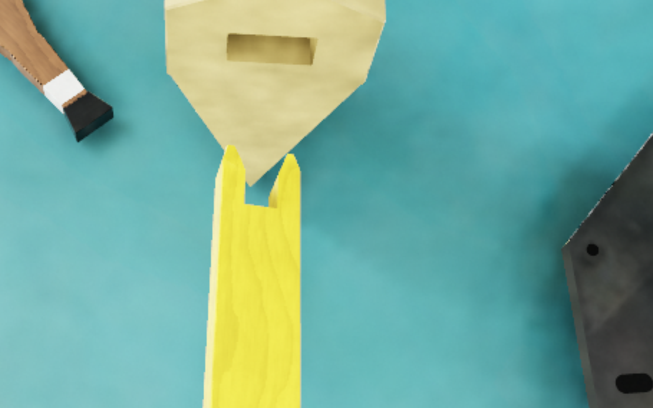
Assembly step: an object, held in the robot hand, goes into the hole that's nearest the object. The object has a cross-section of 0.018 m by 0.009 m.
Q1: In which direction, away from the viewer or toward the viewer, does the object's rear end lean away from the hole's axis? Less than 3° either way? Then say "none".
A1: Toward
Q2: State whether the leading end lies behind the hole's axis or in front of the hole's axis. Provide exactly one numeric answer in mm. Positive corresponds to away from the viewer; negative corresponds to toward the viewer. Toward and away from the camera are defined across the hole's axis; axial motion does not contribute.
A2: -2
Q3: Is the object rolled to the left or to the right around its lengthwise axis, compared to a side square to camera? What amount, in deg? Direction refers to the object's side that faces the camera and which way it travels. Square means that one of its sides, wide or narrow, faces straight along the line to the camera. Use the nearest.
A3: 12° right
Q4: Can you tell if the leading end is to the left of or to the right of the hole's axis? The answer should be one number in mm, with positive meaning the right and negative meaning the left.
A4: -3
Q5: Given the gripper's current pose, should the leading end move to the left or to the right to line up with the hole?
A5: Right
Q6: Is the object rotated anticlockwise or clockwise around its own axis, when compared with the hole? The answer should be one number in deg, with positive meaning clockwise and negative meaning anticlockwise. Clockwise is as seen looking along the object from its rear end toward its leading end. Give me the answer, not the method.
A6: +8
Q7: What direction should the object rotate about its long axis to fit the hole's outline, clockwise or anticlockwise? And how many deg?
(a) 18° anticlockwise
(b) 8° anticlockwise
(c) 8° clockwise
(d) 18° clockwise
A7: b
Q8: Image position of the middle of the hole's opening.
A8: (271, 49)
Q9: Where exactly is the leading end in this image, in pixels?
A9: (258, 157)
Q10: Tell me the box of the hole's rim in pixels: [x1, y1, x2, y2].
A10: [225, 33, 318, 65]
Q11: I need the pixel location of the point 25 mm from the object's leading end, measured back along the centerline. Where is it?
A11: (255, 249)
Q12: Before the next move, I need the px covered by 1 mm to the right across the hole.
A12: 4.1
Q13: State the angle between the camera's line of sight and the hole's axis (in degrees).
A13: 58
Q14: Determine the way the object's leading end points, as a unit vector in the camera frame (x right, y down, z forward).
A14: [0.00, -0.84, 0.55]
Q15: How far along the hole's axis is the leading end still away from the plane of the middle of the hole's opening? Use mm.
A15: 30 mm
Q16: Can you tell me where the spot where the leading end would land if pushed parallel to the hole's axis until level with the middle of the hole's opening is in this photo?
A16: (259, 44)
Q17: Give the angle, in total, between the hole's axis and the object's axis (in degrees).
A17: 11
